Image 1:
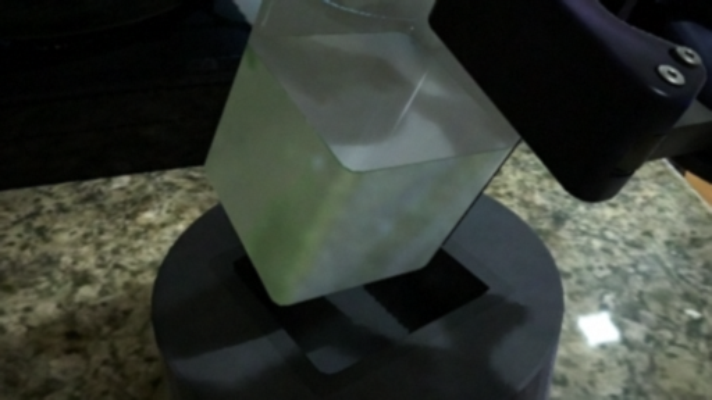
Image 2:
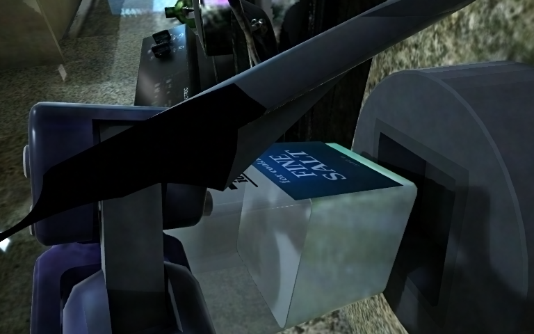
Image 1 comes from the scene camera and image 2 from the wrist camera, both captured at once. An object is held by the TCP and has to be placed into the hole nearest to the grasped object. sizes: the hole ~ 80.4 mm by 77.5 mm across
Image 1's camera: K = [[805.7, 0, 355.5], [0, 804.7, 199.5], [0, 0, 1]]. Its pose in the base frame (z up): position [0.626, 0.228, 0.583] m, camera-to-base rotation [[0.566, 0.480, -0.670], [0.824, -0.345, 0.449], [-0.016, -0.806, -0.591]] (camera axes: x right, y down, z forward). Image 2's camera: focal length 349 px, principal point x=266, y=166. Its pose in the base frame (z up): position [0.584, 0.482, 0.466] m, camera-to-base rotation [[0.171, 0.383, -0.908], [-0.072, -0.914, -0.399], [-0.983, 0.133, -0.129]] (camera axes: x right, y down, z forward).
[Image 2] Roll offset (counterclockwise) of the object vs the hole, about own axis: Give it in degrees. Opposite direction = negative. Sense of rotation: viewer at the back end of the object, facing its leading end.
-2

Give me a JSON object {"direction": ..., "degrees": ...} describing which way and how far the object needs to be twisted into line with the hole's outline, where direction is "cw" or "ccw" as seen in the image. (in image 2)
{"direction": "ccw", "degrees": 2}

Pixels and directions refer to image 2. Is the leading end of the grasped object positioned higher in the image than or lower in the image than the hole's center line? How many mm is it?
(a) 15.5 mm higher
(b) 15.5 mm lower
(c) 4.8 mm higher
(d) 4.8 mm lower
c

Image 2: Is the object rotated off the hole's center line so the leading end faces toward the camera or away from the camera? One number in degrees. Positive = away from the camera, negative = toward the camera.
24

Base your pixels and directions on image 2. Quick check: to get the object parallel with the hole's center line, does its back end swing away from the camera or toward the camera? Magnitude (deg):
Away, 24°

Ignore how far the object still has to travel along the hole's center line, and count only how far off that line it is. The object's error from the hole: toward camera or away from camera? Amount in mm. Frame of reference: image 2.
Away from camera, 19.7 mm.

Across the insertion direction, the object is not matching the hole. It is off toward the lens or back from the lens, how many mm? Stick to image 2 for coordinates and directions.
Back from the lens, 19.7 mm.
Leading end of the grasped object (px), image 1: x=315, y=218
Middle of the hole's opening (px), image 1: x=357, y=276
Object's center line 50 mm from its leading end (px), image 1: x=359, y=133
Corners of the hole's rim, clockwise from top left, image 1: x=226, y=263, x=380, y=197, x=493, y=289, x=325, y=378
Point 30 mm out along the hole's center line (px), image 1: x=355, y=218
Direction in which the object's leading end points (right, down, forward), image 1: [-0.36, 0.64, 0.68]
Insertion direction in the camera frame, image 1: [0.02, 0.81, 0.59]
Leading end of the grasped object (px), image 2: x=358, y=213
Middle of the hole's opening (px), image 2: x=405, y=213
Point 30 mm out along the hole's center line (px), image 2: x=358, y=221
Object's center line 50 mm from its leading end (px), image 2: x=296, y=224
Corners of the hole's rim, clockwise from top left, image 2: x=379, y=131, x=457, y=180, x=436, y=312, x=373, y=233
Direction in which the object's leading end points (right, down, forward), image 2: [0.85, -0.06, 0.52]
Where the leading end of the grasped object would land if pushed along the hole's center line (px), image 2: x=389, y=208
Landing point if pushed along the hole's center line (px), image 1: x=317, y=258

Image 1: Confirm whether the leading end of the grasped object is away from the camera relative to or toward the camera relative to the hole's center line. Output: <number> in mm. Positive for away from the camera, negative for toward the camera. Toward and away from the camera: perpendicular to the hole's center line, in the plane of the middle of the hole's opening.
12.3

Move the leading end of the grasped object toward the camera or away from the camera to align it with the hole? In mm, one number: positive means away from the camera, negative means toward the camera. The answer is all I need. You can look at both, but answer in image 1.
-12.3
